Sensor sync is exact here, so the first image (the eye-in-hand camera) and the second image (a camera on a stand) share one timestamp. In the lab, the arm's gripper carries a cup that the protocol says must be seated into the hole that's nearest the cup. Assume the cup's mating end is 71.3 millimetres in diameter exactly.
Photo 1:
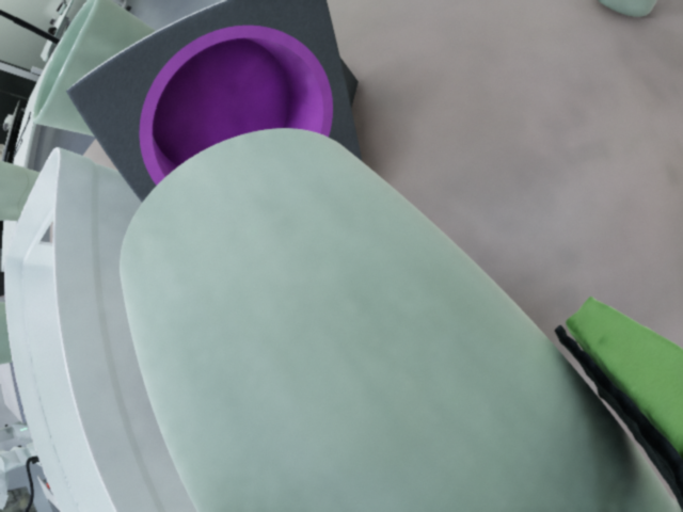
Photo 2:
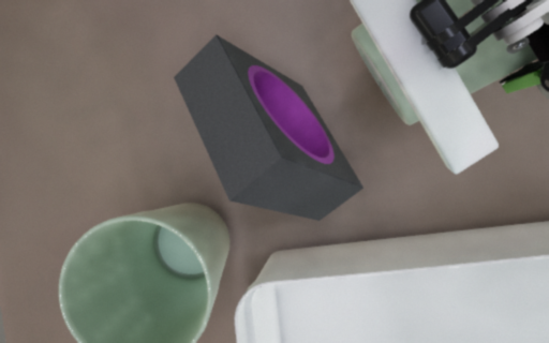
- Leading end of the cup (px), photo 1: (248, 240)
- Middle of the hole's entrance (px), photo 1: (243, 128)
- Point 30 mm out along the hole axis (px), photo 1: (271, 154)
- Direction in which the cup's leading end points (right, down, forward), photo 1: [-0.56, -0.73, 0.40]
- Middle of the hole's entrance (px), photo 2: (292, 113)
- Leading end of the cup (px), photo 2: (378, 79)
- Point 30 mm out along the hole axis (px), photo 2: (327, 84)
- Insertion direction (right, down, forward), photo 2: [-0.72, 0.59, 0.37]
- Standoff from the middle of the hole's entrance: 57 mm
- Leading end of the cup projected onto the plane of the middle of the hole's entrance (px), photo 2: (308, 137)
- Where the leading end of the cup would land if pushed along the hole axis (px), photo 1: (202, 159)
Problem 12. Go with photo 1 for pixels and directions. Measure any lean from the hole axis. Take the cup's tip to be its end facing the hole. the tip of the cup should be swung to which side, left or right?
right
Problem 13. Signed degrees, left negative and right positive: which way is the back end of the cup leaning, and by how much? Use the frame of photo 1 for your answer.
+3°
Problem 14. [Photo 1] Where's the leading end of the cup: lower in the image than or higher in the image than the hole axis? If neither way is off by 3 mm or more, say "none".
Lower
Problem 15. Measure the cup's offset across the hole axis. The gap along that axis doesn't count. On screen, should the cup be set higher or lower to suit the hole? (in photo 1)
higher
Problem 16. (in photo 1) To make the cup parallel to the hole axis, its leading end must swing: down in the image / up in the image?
Down
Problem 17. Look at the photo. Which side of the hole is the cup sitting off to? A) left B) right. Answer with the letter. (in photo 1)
A
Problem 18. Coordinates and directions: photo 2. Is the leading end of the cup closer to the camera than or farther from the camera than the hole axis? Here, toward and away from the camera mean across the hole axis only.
Closer
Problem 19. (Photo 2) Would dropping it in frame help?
No
